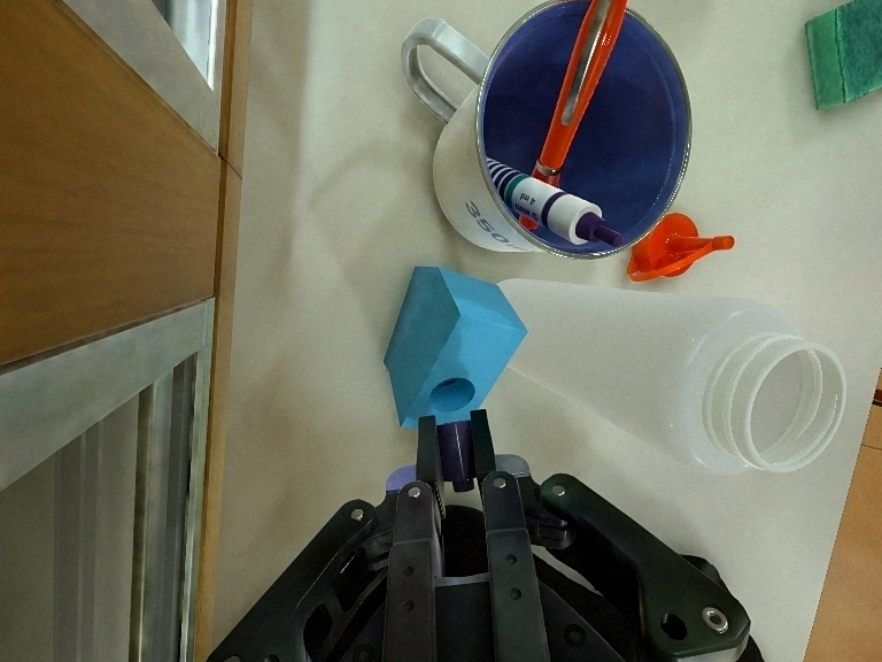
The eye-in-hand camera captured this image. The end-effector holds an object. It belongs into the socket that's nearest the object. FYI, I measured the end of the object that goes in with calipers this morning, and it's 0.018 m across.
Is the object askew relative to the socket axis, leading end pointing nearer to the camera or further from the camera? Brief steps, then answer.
If it were straight, the object would be seen about 52° from end-on
It's seen about 92° from end-on
Its tail end leans 92 - 52 = 40° further from the camera, so its leading end points nearer to the camera
Answer: nearer

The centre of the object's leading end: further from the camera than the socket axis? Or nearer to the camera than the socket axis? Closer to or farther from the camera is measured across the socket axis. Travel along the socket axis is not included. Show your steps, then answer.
Leading end at (453, 422), socket at (452, 395)
Gap along the axis ≈ 13.2 mm
Pushed straight in, it lands at (446, 400)
Its miss has a component of 2.6 px further from the camera
Scale that way ≈ 1.48 px/mm
Offset = 2.6 / 1.48 = 1.8 mm
Answer: further

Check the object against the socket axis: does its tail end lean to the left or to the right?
left
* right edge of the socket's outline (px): (474, 387)
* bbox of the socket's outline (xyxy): [429, 377, 475, 411]
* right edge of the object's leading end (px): (471, 419)
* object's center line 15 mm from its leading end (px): (459, 457)
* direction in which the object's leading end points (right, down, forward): [-0.15, -0.97, 0.19]
